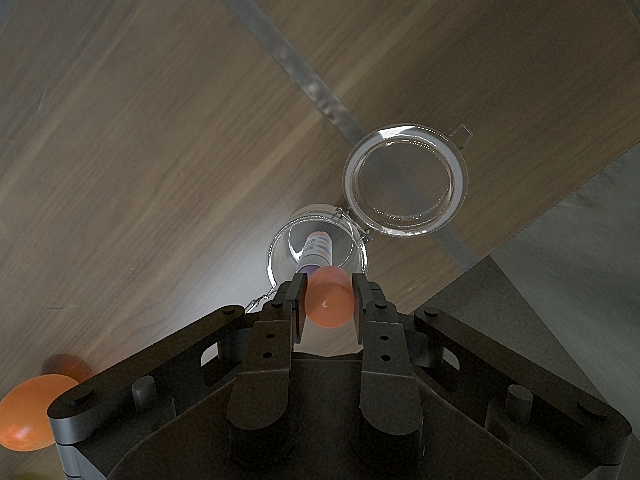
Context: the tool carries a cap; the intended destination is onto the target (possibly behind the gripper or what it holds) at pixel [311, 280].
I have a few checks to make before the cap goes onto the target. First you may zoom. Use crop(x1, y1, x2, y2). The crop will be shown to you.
crop(280, 210, 400, 330)
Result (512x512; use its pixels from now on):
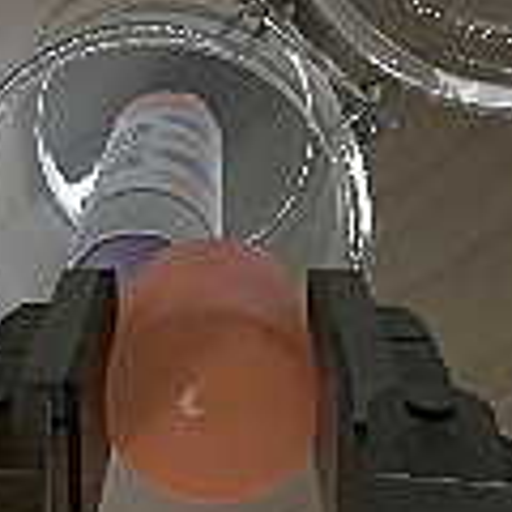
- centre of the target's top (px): (136, 301)
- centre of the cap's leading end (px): (213, 327)
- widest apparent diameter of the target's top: 156 px
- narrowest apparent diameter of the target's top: 143 px
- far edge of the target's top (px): (129, 372)
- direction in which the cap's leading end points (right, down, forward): [0.05, -0.25, 0.97]
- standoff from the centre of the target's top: 18.8 mm
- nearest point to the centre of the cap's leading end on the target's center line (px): (126, 352)
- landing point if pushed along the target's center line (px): (214, 278)
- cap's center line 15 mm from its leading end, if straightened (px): (212, 374)

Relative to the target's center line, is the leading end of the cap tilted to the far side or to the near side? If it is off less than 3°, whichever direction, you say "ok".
ok

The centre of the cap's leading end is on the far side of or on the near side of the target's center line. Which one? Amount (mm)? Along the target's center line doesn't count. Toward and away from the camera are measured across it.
5.4 mm to the near side

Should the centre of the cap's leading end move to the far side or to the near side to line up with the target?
far side
